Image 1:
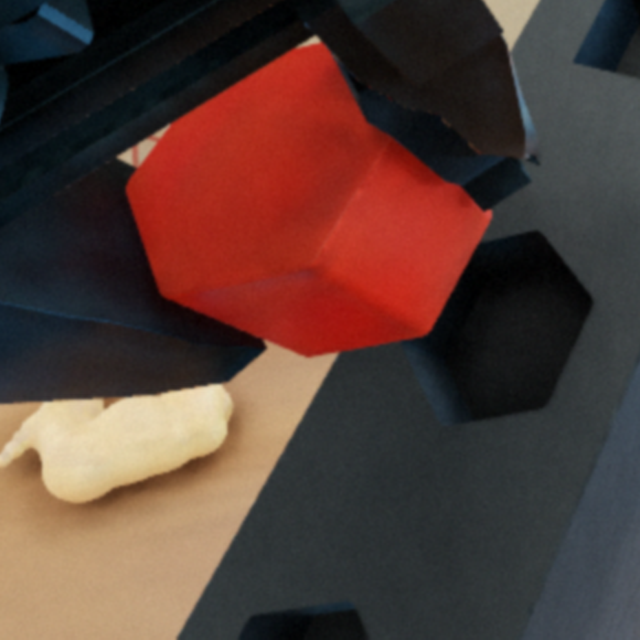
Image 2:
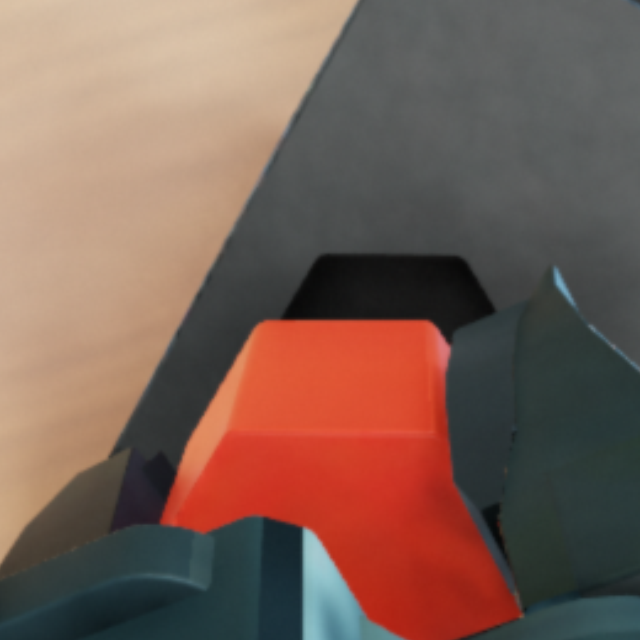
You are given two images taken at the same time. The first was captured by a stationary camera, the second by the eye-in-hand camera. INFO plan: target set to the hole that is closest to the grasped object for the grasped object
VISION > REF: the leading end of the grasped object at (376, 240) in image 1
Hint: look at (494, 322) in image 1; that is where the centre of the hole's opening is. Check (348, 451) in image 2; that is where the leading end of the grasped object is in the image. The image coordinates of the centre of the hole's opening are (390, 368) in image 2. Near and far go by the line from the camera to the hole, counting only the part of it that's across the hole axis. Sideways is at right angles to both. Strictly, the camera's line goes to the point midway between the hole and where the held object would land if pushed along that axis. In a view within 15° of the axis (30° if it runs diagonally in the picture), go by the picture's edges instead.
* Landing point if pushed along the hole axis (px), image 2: (371, 345)

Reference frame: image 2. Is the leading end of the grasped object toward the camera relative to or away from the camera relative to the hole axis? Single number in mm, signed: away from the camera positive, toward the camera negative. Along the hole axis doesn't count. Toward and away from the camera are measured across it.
-2.7

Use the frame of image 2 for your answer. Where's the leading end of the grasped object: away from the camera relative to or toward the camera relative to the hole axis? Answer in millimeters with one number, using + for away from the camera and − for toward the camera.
-2.7
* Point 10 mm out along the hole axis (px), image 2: (385, 398)
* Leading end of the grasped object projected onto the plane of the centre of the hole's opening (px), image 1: (481, 307)
